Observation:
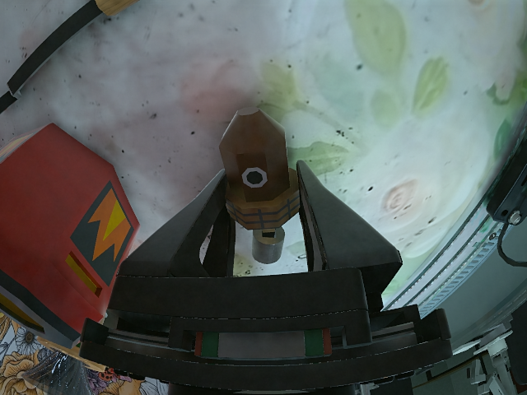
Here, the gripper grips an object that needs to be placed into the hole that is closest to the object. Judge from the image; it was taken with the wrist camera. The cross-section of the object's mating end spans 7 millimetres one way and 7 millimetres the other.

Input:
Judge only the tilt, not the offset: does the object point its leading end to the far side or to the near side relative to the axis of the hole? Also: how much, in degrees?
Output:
3° to the far side
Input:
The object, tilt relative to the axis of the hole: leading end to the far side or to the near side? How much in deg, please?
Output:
3° to the far side
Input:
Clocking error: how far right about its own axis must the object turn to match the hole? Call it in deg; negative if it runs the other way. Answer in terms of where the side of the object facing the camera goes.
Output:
2
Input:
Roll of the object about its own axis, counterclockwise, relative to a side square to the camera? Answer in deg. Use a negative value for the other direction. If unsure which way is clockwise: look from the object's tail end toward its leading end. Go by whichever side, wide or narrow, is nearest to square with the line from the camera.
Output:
-9
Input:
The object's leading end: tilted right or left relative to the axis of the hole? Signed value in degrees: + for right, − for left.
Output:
12
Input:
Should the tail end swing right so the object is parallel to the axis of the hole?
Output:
yes
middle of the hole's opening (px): [268, 232]
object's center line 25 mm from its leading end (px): [263, 194]
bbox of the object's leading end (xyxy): [262, 223, 275, 232]
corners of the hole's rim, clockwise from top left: [262, 227], [275, 227], [276, 237], [262, 237]
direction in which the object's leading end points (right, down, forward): [0.14, 0.75, 0.64]
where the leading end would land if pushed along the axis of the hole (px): [268, 229]
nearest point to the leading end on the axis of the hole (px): [269, 230]
